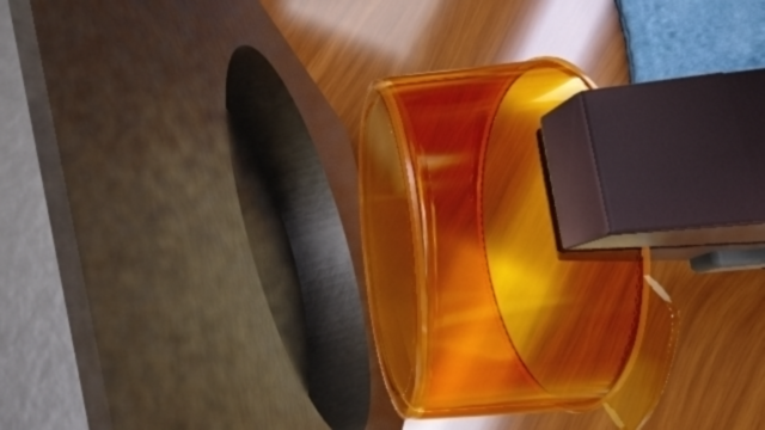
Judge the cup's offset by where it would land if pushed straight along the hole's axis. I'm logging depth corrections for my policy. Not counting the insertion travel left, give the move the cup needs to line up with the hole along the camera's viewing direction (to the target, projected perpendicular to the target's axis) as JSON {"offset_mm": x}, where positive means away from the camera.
{"offset_mm": -8.3}

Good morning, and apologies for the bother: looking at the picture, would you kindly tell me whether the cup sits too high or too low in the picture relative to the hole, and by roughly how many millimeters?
Too low, by 6.4 mm

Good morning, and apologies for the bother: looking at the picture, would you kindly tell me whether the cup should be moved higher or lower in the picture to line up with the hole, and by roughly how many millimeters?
Higher, by 6.4 mm

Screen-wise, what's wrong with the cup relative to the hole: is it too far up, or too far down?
It's too far down on the screen.

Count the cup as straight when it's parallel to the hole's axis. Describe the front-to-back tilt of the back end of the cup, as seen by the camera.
Leaning away from the camera

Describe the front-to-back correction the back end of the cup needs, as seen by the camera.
Leaning toward the camera

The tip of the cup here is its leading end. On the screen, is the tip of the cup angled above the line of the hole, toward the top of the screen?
Yes

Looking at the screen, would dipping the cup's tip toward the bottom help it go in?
Yes

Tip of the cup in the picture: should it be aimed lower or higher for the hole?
lower
